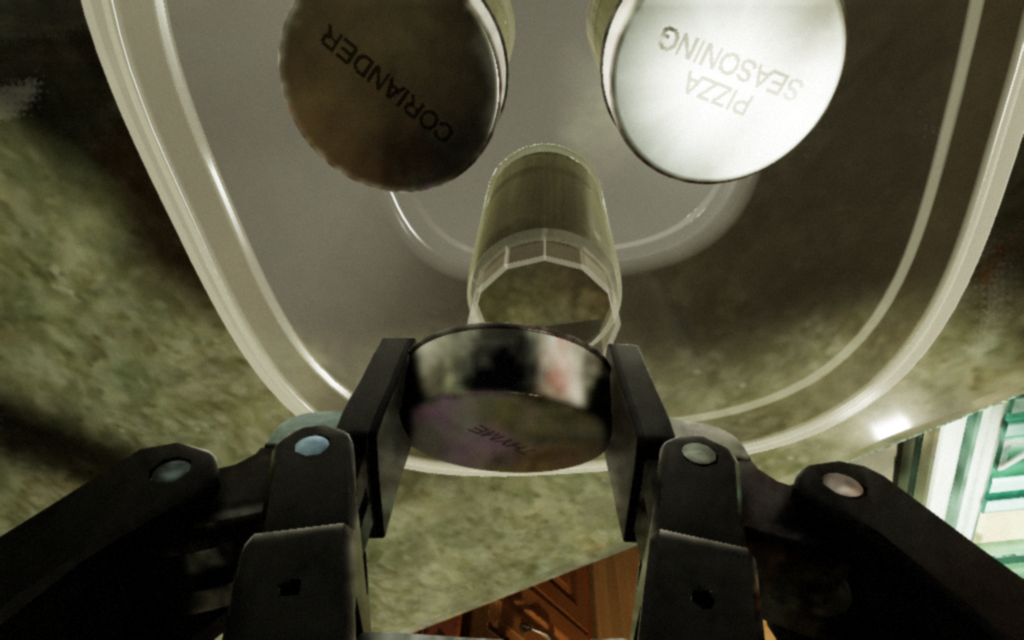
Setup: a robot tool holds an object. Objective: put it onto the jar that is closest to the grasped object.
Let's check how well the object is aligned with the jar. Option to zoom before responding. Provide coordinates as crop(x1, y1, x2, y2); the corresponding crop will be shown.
crop(310, 90, 690, 470)
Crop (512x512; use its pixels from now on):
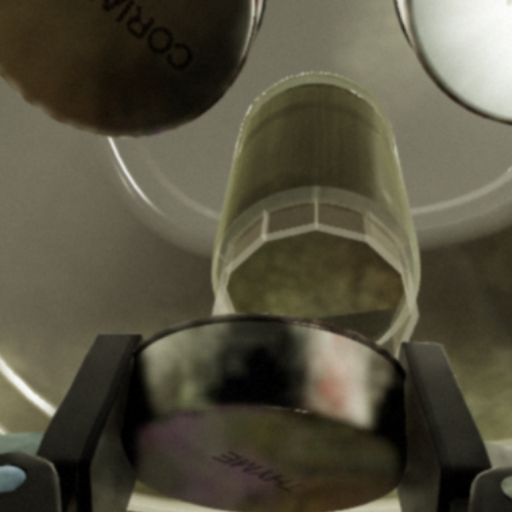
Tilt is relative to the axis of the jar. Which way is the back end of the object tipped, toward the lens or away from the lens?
Away from the lens
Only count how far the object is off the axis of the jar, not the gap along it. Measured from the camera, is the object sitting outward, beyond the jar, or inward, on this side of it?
Inward
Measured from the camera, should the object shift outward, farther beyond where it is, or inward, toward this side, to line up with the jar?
Outward
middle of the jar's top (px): x=314, y=315
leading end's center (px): x=267, y=386
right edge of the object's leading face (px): x=407, y=393
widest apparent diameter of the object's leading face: 283 px
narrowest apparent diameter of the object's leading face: 130 px
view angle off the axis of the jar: 34°
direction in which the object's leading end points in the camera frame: [0.06, -0.84, 0.54]
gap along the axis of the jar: 22.5 mm
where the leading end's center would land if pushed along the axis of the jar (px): x=273, y=309
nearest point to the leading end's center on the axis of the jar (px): x=314, y=393
